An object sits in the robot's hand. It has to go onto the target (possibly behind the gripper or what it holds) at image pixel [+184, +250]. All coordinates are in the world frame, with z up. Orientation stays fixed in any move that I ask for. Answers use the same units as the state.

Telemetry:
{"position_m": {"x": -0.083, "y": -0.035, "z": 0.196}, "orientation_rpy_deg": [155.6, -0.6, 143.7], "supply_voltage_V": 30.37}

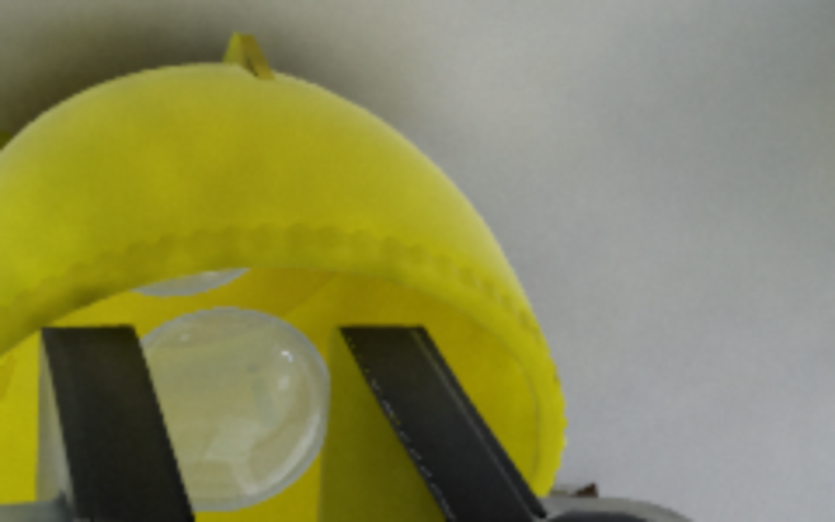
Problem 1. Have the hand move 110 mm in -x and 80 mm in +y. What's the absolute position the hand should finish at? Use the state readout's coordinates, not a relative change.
{"x": -0.193, "y": 0.045, "z": 0.196}
